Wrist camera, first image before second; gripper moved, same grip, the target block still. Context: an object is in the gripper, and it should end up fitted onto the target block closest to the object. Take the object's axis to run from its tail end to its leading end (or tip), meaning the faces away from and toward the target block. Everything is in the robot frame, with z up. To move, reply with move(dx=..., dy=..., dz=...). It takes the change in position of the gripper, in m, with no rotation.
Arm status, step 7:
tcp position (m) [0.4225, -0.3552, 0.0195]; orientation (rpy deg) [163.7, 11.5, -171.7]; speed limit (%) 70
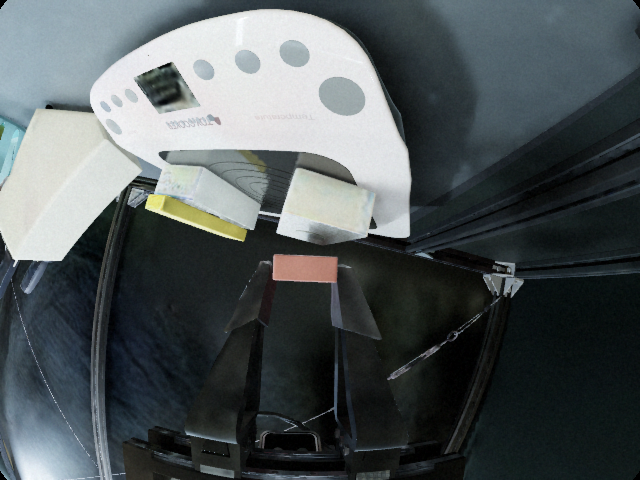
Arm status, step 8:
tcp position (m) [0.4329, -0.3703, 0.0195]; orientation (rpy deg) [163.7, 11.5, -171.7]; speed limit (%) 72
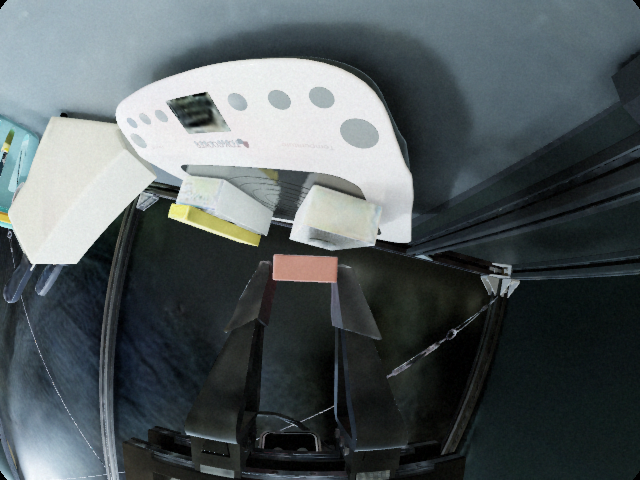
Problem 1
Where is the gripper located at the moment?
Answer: [0.4329, -0.3703, 0.0195]
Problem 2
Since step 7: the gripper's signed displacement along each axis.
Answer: [0.0104, -0.0151, 0.0000]
